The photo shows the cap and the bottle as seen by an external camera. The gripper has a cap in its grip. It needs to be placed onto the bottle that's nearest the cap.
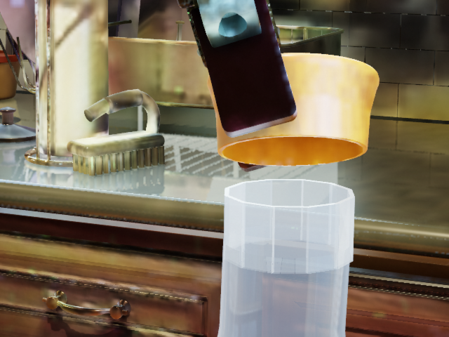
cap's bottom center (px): x=292, y=151
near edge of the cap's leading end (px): x=291, y=135
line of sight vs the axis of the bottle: 77°
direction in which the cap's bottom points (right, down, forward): [0.01, 0.98, -0.19]
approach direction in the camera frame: [-0.01, 0.98, 0.20]
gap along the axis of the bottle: 14.2 mm
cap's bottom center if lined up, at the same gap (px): x=288, y=147
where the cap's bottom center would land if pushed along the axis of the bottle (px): x=291, y=197
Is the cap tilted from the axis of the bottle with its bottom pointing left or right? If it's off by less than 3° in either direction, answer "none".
none
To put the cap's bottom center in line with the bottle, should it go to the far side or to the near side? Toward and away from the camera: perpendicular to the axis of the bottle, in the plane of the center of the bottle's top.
far side
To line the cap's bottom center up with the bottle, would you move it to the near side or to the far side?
far side
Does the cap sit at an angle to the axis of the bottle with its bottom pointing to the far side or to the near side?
near side
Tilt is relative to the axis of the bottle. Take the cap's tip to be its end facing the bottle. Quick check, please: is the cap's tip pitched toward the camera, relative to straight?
Yes
